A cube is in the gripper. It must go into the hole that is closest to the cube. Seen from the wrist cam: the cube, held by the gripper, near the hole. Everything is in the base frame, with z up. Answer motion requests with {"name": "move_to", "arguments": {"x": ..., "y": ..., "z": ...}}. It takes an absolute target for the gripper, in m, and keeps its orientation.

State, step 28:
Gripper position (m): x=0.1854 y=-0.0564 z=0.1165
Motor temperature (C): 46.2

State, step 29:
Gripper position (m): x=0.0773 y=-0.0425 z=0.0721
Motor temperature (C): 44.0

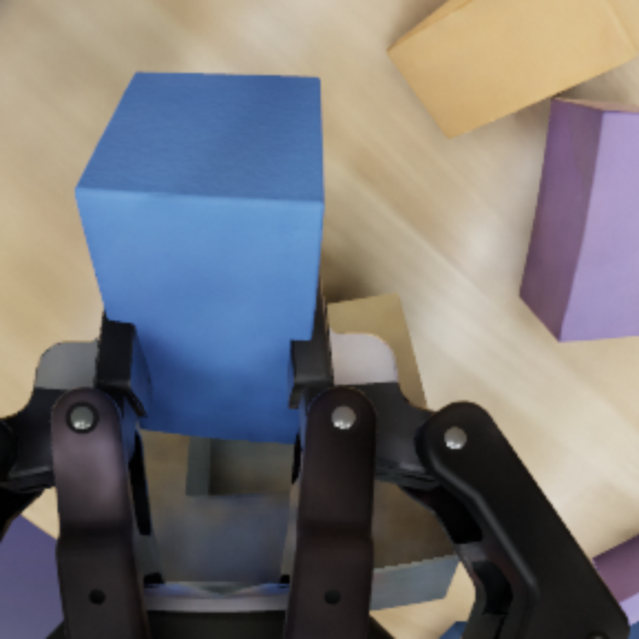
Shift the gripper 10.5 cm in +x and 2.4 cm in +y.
{"name": "move_to", "arguments": {"x": 0.1823, "y": -0.0185, "z": 0.0721}}

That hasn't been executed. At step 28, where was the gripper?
x=0.1854 y=-0.0564 z=0.1165

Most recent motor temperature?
44.0 C
